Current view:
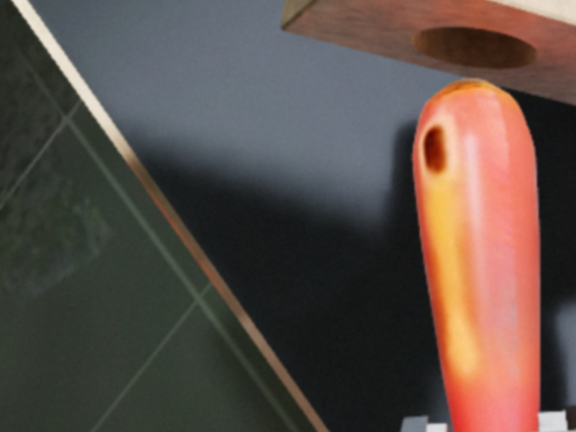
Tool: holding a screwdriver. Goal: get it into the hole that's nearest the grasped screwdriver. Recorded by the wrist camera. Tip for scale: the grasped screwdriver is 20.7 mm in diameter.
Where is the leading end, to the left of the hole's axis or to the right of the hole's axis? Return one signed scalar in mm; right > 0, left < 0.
0
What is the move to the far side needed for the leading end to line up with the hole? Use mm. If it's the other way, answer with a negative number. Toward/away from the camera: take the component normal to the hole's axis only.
-1
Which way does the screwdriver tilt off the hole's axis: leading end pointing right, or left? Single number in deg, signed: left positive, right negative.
11
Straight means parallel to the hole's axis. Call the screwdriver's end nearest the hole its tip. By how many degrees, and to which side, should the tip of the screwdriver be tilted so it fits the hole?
11° to the right
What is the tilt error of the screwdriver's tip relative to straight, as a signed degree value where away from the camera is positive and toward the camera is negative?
+8°
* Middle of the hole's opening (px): (475, 49)
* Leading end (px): (467, 87)
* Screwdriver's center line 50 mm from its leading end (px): (492, 376)
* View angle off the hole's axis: 72 degrees
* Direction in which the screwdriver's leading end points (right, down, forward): [-0.08, -0.96, 0.28]
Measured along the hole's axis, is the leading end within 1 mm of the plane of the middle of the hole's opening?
No
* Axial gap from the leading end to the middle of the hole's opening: 7 mm
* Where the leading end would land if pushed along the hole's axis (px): (472, 50)
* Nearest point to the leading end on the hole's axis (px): (470, 86)
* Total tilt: 14 degrees
